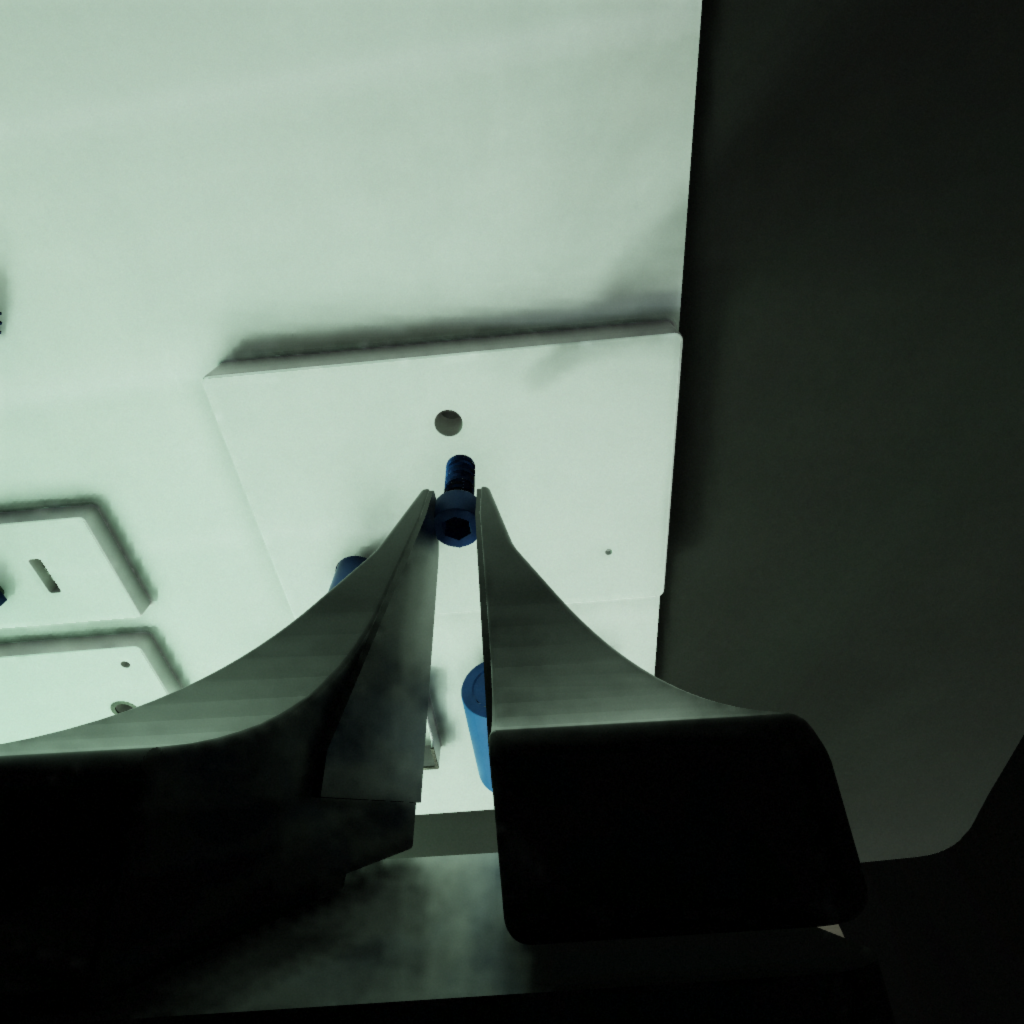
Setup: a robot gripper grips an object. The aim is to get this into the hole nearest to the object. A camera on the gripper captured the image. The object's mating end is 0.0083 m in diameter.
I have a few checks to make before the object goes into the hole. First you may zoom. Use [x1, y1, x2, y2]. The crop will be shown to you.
[370, 350, 550, 530]
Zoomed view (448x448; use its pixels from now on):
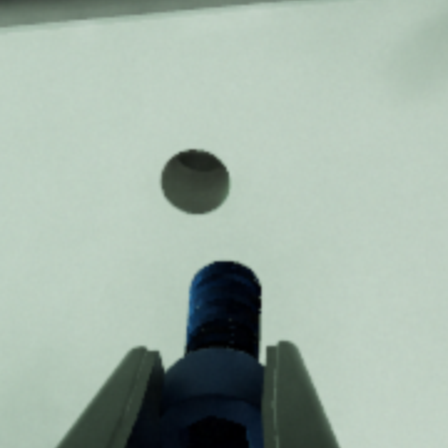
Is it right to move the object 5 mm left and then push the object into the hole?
No. Swing the object's rear end 5° toward the camera, pivoting on its leading end. Then make that move, and slide it straight in.
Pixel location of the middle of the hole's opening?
x=195, y=182
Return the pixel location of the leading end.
x=225, y=287
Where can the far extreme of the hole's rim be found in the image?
x=191, y=213
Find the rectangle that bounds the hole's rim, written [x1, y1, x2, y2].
[161, 150, 230, 214]
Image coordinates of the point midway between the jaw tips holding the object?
x=211, y=368
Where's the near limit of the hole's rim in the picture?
x=199, y=150
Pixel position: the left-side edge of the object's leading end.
x=189, y=282
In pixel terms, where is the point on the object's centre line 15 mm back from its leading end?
x=219, y=364
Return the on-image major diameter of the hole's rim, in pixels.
69
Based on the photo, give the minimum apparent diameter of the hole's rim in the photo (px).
63
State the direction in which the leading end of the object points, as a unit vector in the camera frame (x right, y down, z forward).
[-0.03, -0.61, 0.79]
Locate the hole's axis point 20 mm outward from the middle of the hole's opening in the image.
x=184, y=250
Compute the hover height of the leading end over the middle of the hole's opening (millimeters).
28
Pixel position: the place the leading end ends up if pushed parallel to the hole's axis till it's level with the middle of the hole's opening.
x=236, y=189
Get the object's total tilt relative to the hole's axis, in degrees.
5
